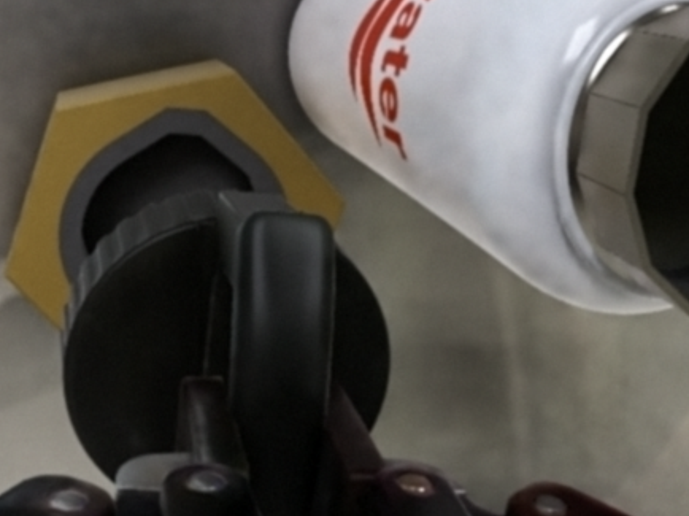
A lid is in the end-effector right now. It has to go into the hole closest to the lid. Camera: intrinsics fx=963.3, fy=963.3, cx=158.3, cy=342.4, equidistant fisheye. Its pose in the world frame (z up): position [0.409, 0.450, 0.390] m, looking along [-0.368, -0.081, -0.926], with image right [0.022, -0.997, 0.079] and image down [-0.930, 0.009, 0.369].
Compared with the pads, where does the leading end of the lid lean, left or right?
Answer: Left

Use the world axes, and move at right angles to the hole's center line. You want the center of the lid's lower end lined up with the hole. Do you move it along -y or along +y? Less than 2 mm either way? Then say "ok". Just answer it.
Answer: -y

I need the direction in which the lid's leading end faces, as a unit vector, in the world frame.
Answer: [0.00, 0.01, -1.00]

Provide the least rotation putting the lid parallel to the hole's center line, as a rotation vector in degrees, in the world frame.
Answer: [0, 0, 0]

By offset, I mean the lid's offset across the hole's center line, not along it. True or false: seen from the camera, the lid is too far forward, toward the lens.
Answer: True

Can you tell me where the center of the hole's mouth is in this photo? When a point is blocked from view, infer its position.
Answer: (176, 238)

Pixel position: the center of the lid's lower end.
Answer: (215, 340)

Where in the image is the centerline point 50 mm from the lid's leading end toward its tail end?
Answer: (255, 445)

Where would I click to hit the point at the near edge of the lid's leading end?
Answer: (163, 197)

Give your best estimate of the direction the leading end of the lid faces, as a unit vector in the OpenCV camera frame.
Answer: [-0.09, -0.37, 0.93]

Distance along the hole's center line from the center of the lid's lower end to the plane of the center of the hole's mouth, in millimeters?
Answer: 144 mm

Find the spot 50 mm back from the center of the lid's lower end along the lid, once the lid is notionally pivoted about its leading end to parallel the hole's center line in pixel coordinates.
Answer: (253, 445)

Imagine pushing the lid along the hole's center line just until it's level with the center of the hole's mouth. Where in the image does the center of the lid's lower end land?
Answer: (162, 195)
